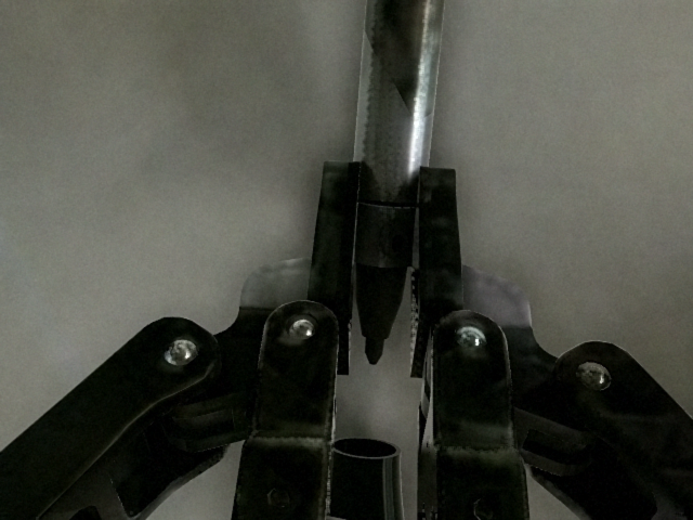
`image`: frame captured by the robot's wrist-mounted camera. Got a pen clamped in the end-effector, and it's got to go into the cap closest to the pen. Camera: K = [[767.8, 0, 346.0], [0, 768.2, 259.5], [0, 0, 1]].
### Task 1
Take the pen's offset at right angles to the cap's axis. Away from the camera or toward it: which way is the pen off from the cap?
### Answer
away
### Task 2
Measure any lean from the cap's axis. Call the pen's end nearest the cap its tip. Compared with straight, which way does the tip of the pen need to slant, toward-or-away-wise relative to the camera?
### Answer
Toward the camera
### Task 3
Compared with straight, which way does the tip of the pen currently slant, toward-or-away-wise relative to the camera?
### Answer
Away from the camera
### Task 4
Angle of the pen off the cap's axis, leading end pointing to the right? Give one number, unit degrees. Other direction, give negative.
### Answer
0
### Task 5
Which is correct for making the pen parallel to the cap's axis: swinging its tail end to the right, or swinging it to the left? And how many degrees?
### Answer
0 degrees
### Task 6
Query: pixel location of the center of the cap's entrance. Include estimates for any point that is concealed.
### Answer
(364, 447)
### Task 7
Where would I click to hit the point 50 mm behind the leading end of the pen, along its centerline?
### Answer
(393, 132)
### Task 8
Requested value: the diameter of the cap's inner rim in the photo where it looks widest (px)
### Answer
64 px
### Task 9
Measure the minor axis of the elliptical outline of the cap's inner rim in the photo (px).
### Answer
18 px
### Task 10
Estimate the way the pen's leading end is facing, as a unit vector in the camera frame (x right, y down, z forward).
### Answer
[-0.08, 0.97, 0.23]
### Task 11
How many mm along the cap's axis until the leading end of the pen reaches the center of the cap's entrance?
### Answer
17.5 mm
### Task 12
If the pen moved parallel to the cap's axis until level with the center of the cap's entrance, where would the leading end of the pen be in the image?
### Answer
(366, 443)
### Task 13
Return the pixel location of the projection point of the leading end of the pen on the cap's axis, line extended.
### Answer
(371, 366)
